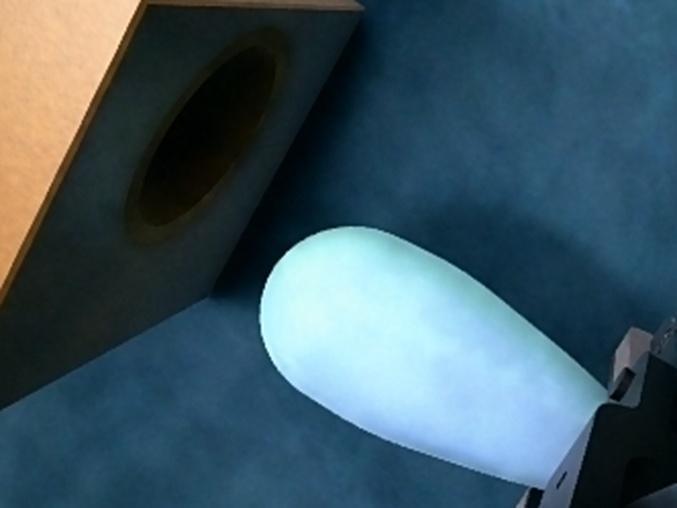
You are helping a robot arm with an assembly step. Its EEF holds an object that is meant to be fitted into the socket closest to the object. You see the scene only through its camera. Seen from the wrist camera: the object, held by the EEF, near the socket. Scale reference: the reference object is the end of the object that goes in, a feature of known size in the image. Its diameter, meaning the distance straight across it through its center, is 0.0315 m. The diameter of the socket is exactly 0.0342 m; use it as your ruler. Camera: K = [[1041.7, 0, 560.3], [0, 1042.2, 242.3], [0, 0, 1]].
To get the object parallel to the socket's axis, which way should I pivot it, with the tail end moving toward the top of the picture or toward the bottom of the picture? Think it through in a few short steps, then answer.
Leading end at (273, 271)
50 mm back along its center line: (530, 412)
If it were straight, that would be at (522, 432)
The difference has a component of 20.0 px toward the top of the picture
At about 5.92 px/mm, that's 20.0 / 5.92 = 3.4 mm
Its tail end leans asin(3.4 / 50) = 4° that way, so its leading end points toward the bottom of the picture
Final answer: Down
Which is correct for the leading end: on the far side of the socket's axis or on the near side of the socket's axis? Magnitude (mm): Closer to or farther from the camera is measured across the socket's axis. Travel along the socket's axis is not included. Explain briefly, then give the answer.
Leading end at (273, 271), socket at (211, 137)
Gap along the axis ≈ 18.2 mm
Pushed straight in, it lands at (182, 212)
Its miss has a component of 20.3 px to the far side
Scale that way ≈ 2.01 px/mm
Offset = 20.3 / 2.01 = 10.1 mm
Final answer: Far side, 10.1 mm
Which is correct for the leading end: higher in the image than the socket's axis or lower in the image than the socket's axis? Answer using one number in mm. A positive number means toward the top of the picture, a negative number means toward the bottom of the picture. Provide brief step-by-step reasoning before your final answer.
Leading end at (273, 271), socket at (211, 137)
Gap along the axis ≈ 18.2 mm
Pushed straight in, it lands at (182, 212)
Its miss has a component of 79.3 px toward the bottom of the picture
Scale that way ≈ 6.14 px/mm
Offset = 79.3 / 6.14 = 12.9 mm
Final answer: -12.9
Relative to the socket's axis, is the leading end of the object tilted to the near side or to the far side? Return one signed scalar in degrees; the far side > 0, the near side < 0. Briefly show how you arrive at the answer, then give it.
If it were straight, the object would be seen about 78° from end-on
It's seen about 84° from end-on
Its tail end leans 84 - 78 = 6° to the far side, so its leading end points to the near side
Final answer: -6
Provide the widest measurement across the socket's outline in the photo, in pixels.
216 px
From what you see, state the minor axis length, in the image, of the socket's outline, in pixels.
73 px
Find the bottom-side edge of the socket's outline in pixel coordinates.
(148, 225)
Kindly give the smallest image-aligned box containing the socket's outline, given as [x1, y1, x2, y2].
[139, 45, 276, 226]
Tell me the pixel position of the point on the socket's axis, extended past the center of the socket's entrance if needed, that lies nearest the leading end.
(306, 198)
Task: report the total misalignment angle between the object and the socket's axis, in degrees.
8 degrees
